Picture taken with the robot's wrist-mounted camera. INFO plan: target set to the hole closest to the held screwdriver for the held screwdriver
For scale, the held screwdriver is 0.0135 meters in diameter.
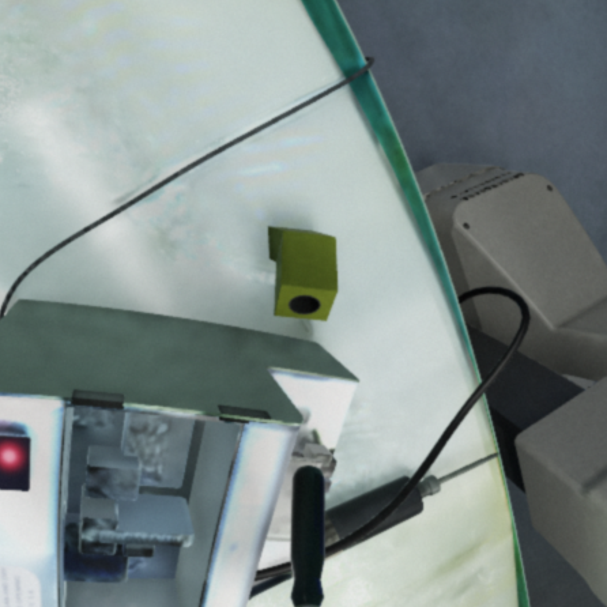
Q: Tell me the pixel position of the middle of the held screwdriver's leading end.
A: (308, 469)

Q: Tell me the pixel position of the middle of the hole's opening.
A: (304, 304)

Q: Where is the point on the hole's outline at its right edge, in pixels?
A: (319, 304)

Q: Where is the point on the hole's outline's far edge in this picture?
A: (304, 313)

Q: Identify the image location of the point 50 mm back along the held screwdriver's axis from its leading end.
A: (307, 583)

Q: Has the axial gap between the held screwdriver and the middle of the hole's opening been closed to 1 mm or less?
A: no

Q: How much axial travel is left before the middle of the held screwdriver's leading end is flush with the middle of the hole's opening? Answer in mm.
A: 87 mm

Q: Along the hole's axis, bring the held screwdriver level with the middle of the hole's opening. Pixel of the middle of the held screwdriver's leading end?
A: (307, 305)

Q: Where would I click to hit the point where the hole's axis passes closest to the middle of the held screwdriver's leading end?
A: (304, 469)

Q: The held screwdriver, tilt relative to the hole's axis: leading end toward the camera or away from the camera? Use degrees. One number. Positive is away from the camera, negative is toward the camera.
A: 9

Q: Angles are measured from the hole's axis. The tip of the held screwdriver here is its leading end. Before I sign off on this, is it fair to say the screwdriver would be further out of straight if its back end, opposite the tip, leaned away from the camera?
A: No

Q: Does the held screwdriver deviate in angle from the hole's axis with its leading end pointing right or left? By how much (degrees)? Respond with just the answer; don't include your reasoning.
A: right, 1°
